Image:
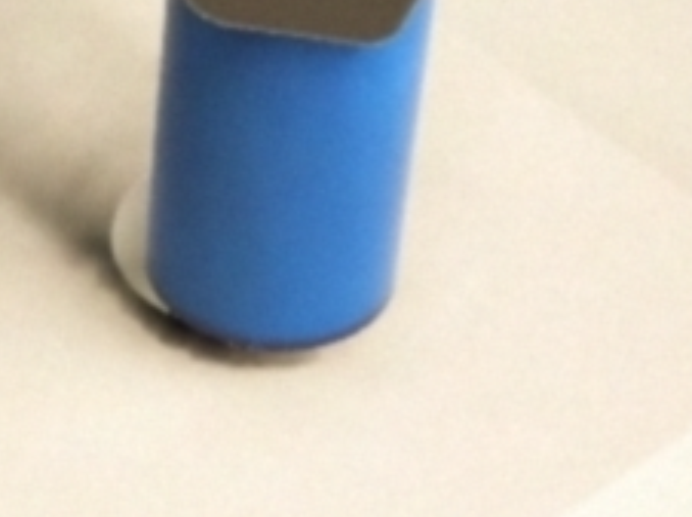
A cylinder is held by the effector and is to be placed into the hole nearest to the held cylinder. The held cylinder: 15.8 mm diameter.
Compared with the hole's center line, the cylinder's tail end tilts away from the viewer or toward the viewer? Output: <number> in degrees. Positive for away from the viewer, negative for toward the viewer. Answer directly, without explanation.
0
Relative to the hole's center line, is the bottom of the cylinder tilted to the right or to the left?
Left
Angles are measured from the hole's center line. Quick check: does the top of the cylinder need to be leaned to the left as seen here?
Yes.
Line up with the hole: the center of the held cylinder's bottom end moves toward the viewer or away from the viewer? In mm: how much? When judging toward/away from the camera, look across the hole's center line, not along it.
Away, 5.8 mm
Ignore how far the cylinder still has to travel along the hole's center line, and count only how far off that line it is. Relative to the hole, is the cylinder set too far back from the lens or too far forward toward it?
Too far forward toward the lens, 5.8 mm.
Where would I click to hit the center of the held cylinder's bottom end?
(269, 270)
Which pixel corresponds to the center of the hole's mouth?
(247, 236)
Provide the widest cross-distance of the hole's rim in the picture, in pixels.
268 px
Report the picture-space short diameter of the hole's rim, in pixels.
180 px
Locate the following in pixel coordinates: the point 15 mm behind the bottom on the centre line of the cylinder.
(290, 87)
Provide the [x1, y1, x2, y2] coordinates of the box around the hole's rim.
[113, 148, 380, 328]
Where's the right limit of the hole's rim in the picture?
(383, 238)
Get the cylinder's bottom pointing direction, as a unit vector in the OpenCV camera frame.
[-0.02, 0.75, 0.66]
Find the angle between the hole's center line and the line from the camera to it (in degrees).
48°
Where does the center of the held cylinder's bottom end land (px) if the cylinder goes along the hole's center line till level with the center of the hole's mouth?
(268, 297)
